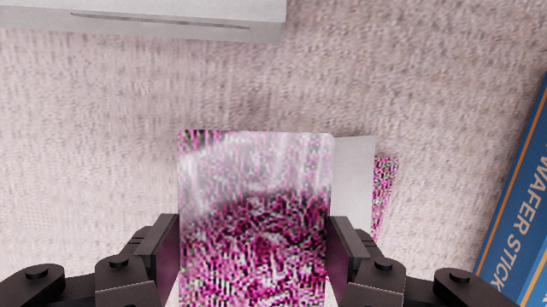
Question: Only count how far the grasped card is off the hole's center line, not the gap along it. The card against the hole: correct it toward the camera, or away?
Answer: toward the camera
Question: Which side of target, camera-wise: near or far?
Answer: Far.
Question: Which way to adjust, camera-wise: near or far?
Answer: Near.
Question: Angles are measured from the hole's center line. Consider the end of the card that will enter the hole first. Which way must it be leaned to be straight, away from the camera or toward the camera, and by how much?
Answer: Away from the camera, 13°
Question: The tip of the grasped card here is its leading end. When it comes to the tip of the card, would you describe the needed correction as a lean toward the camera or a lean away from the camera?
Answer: Away
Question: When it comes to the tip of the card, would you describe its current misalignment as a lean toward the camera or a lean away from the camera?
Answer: Toward
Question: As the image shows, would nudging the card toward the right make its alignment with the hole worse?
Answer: Yes
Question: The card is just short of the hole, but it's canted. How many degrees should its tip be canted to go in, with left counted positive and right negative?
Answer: -3°
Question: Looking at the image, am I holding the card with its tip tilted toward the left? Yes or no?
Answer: Yes
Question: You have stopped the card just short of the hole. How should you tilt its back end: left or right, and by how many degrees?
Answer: Left, 3°
